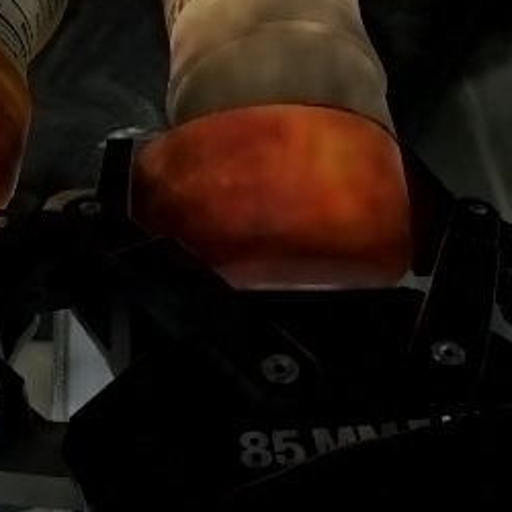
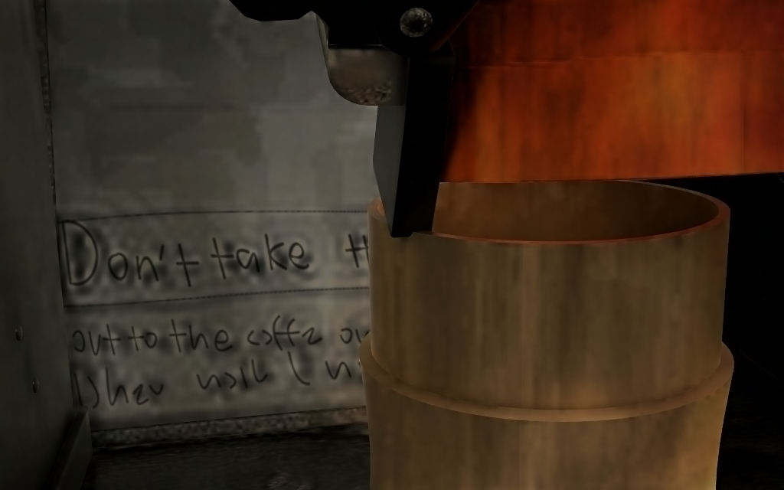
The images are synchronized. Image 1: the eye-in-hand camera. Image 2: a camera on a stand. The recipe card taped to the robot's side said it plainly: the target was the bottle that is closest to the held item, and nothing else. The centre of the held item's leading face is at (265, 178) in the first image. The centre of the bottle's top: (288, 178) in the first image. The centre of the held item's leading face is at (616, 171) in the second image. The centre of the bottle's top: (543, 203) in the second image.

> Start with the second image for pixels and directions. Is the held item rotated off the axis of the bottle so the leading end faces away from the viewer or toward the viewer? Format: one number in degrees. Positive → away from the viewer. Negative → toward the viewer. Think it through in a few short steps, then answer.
If it were straight, the held item would be seen about 81° from end-on
It's seen about 88° from end-on
Its back end leans 88 - 81 = 7° away from the viewer, so its leading end points toward the viewer
Answer: -7
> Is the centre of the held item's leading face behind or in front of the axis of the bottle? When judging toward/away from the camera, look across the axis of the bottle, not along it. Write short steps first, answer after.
The second image: leading end at (616, 171), bottle at (543, 203)
The first image: leading end at (265, 178), bottle at (288, 178)
Let g be the gap along the axis, d the offset away from the second image's camera, and s the offset to the right in the second image
s ≈ 13.3 mm
In the second image it looks 6.0 mm out along the axis: 0.98 g + 0.19 d - 0.01 s = 6.0
In the first image it looks -6.4 mm across the axis (right is positive): -0.6 d - 0.8 s = -6.4
Solving: g = 7.6 mm, d = -7.1 mm
Answer: In front
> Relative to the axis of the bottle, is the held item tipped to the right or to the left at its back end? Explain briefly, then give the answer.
Leading end at (616, 171)
20 mm back along its center line: (614, 61)
If it were straight, that would be at (620, 60)
The difference has a component of 5.3 px to the left
At about 5.69 px/mm, that's 5.3 / 5.69 = 0.9 mm
Its back end leans asin(0.9 / 20) = 3° that way, so its leading end points to the right
Answer: Left
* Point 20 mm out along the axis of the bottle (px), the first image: (296, 237)
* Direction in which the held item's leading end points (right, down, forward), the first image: [0.02, -0.89, 0.45]
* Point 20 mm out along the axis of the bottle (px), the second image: (545, 100)
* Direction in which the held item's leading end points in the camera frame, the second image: [0.04, 0.99, 0.10]
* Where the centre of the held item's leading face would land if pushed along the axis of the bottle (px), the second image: (614, 211)
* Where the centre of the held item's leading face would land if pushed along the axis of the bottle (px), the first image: (262, 156)
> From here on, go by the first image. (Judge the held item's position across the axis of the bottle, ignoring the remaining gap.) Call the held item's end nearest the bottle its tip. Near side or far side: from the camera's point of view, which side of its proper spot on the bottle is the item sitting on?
Near side
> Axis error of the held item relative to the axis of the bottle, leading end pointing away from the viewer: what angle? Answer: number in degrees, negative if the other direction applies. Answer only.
-7
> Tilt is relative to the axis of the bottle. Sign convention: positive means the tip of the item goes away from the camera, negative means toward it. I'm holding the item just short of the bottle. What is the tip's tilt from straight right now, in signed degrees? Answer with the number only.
-7
